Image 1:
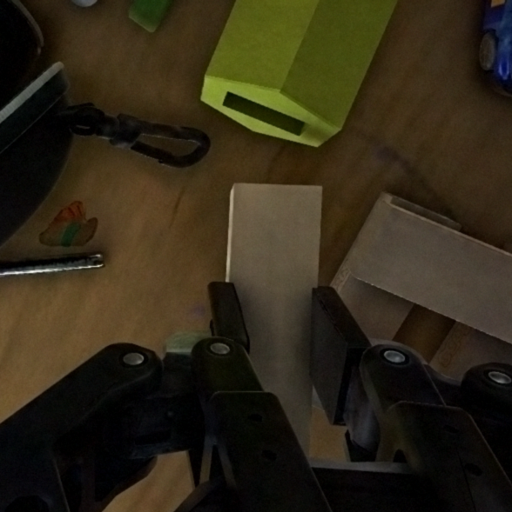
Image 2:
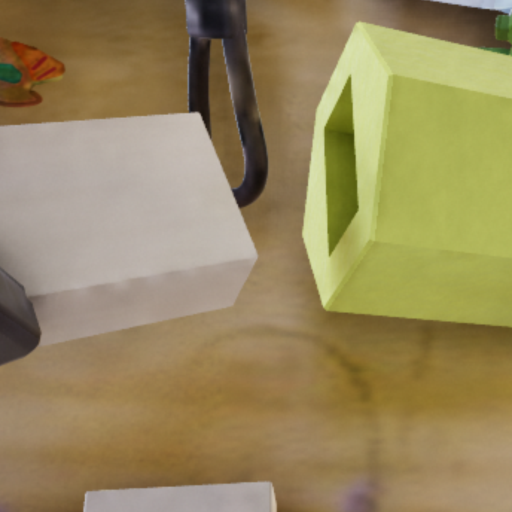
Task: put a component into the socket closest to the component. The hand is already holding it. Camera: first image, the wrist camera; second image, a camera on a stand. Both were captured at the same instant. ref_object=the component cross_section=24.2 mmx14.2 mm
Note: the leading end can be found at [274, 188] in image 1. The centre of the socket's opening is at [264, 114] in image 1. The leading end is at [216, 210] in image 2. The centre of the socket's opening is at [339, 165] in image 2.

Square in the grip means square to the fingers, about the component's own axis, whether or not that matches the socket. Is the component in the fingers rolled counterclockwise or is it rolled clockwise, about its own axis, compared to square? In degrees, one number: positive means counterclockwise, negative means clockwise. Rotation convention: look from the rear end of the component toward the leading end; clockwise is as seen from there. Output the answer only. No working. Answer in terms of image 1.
4
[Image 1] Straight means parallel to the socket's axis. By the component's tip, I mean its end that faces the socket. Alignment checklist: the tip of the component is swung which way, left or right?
left
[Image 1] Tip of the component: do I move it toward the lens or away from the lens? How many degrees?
Toward the lens, 2°
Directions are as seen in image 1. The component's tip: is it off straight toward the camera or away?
Away, by 2°.
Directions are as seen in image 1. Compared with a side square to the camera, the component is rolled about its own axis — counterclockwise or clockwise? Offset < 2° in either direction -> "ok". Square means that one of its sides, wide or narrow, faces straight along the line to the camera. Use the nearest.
Clockwise
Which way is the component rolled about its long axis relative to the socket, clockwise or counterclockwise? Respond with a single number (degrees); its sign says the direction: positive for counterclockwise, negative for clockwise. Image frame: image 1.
3
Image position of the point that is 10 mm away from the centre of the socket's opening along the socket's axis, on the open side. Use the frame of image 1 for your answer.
[250, 146]
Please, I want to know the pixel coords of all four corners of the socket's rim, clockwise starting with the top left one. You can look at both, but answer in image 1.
[227, 90], [311, 124], [299, 136], [222, 105]
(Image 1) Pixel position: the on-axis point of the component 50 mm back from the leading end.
[265, 360]
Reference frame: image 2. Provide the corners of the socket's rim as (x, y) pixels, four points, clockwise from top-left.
[350, 72], [358, 209], [328, 258], [323, 128]
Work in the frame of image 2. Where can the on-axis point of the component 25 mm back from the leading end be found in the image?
[26, 236]
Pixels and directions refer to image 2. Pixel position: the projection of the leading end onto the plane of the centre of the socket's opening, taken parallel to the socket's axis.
[342, 226]
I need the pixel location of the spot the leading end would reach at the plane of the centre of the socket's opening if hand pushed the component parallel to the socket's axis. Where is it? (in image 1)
[300, 128]
